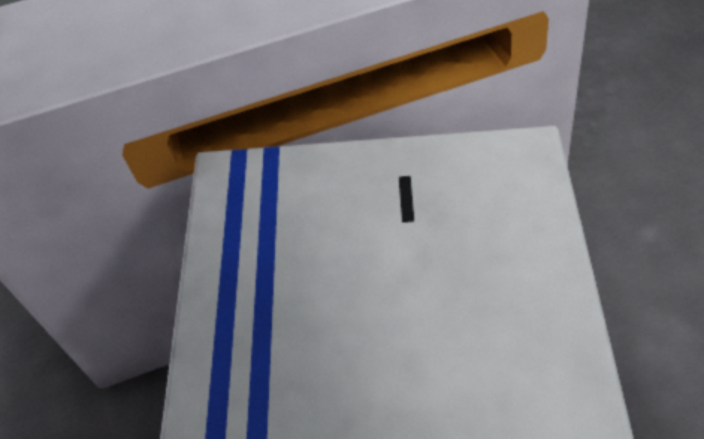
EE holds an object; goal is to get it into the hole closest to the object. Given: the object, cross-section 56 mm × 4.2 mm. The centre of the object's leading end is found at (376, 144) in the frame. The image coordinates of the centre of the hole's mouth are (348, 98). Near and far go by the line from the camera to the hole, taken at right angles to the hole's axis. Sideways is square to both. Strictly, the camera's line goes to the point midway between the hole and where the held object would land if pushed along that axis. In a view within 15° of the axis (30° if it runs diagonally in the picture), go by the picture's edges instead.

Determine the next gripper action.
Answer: Tilt the object's rear end 19° right and 4° to the near side, pivoting on its leading end. Then guide it straight in.
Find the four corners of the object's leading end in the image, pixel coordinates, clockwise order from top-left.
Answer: (200, 149), (552, 122), (548, 139), (207, 165)
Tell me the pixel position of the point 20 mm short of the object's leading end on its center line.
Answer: (382, 256)
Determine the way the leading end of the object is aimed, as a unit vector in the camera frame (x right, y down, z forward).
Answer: [-0.04, -0.83, 0.55]
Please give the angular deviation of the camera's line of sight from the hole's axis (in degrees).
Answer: 41°
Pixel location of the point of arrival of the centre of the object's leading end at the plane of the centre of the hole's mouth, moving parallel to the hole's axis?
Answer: (351, 98)
